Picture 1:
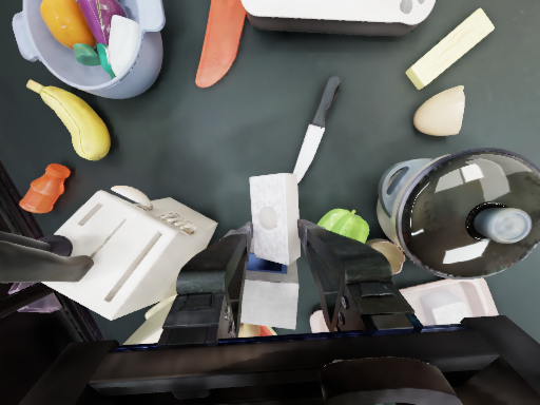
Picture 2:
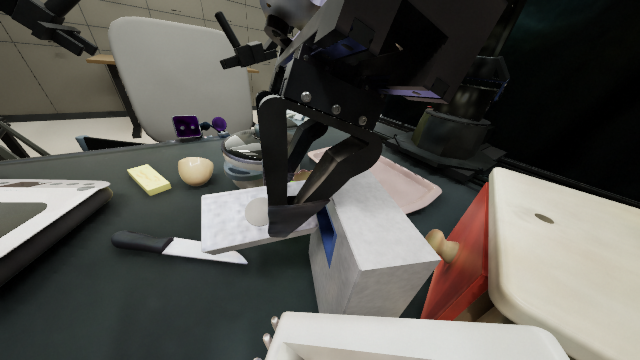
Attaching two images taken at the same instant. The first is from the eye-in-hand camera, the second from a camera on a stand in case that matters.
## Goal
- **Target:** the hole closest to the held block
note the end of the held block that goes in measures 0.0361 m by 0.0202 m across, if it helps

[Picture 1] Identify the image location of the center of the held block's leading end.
[277, 256]
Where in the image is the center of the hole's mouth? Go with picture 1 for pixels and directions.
[258, 261]
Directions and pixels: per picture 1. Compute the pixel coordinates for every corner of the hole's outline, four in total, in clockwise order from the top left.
[239, 252], [282, 256], [281, 271], [231, 266]
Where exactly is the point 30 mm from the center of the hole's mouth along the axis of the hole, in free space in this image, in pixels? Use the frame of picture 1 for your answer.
[259, 229]
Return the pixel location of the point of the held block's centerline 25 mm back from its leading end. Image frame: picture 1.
[275, 229]
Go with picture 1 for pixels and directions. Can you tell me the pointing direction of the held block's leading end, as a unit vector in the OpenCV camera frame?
[0.06, 1.00, 0.08]
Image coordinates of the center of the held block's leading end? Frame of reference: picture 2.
[311, 206]
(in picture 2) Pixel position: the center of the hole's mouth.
[323, 221]
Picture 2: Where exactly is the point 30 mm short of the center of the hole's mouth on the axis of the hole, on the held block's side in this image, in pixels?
[279, 225]
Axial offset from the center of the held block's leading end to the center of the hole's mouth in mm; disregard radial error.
6.1 mm
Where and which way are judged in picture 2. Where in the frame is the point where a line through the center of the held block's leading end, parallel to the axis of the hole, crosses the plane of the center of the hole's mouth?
[319, 205]
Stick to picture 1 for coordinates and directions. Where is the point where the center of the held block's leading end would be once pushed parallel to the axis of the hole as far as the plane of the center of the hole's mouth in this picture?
[276, 263]
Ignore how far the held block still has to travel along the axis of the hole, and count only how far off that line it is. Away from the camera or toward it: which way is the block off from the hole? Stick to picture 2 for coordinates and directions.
away
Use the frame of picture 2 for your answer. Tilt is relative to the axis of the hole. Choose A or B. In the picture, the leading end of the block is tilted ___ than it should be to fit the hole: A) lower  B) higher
B
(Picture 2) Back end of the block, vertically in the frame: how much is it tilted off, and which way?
7°, down
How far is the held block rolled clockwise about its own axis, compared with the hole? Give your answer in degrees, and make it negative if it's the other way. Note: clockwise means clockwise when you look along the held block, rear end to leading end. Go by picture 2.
31
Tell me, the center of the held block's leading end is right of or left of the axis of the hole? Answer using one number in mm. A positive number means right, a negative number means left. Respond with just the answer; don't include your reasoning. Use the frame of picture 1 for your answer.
16.4
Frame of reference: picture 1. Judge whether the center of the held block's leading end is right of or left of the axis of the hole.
right
